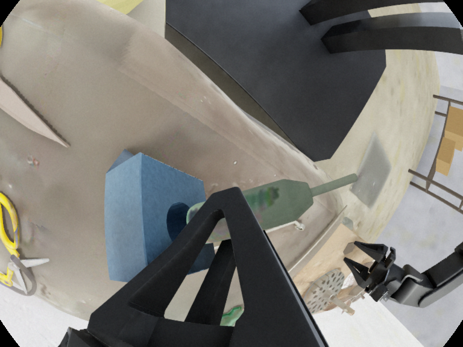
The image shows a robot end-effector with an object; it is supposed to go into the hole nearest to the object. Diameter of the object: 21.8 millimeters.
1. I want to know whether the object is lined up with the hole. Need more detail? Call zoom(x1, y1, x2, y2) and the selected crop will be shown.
zoom(130, 77, 400, 347)
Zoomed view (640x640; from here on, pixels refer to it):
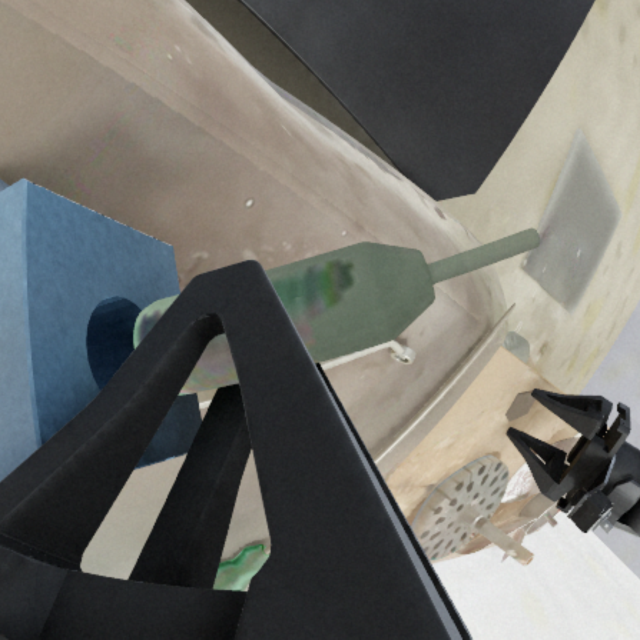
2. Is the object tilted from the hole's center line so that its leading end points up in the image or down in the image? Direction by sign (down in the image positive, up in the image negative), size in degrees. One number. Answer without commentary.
0
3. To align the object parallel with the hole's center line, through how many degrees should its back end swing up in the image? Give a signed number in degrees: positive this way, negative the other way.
0
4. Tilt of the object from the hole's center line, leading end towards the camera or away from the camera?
Towards
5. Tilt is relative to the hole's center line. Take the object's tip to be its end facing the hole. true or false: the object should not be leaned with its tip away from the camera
false
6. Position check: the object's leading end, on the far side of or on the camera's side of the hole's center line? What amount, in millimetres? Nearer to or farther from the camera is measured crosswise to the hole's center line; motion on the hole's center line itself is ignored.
9.3 mm to the far side
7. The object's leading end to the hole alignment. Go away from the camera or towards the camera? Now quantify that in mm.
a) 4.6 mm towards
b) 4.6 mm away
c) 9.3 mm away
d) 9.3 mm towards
d
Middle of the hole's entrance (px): [128, 354]
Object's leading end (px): [158, 350]
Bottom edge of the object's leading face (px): [170, 394]
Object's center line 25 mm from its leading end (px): [261, 324]
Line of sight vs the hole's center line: 53°
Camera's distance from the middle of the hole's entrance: 9.6 cm
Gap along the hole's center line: 1.7 mm
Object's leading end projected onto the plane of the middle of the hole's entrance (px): [152, 351]
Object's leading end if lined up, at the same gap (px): [134, 353]
